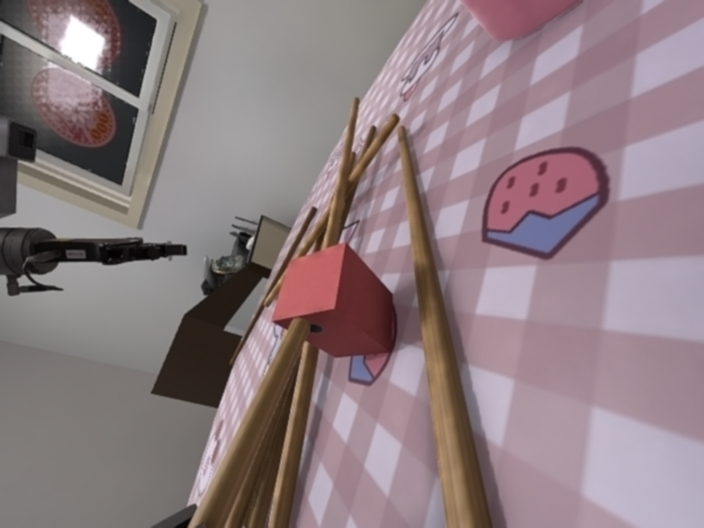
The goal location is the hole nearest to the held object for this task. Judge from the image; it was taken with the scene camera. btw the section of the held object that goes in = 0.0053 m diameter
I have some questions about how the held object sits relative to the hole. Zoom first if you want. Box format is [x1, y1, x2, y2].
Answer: [210, 220, 400, 410]
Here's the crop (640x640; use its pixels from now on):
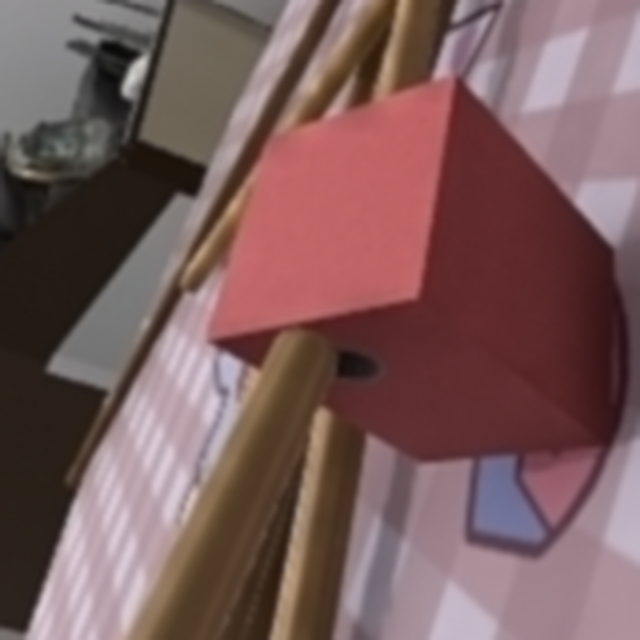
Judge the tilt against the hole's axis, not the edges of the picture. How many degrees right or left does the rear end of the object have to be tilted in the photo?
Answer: 11° right.
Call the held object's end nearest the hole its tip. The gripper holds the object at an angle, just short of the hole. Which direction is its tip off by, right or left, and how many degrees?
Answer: Right, 11 degrees
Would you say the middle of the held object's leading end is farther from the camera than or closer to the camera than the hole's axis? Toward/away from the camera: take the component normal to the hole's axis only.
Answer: Closer
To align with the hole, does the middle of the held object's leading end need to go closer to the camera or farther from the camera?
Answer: Farther
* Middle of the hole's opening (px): x=345, y=364
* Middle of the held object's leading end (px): x=312, y=339
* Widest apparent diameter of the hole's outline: 72 px
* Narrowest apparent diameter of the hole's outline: 28 px
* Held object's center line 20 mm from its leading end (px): x=185, y=611
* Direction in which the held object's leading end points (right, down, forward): [0.31, -0.76, 0.58]
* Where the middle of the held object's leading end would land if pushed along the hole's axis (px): x=318, y=313
